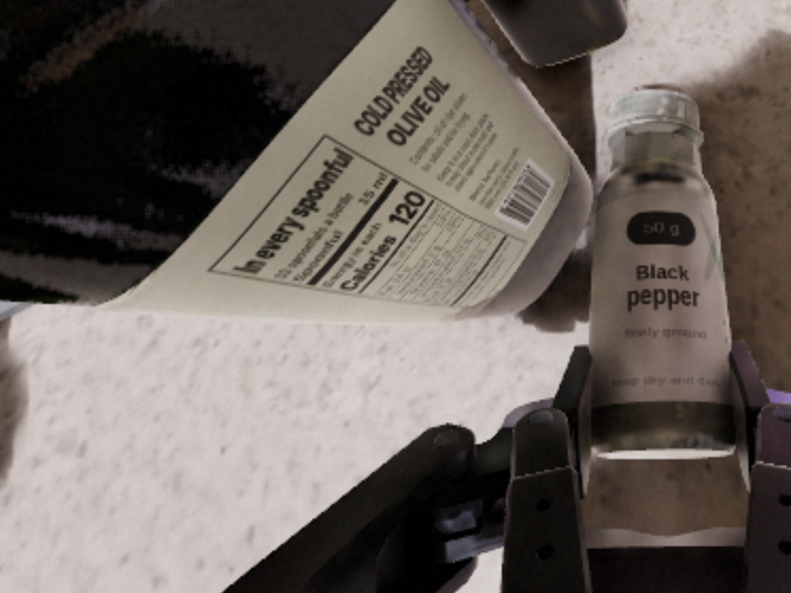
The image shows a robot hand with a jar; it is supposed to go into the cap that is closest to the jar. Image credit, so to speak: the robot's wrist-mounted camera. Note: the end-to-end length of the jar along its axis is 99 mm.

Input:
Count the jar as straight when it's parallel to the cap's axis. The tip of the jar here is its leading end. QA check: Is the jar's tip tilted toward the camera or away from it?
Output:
The tip is tilted 11° away from the camera.
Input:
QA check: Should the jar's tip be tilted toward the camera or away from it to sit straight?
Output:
The tip should be tilted 11° toward the camera.
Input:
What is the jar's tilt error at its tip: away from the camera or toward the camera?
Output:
The tip is off by 11° away from the camera.
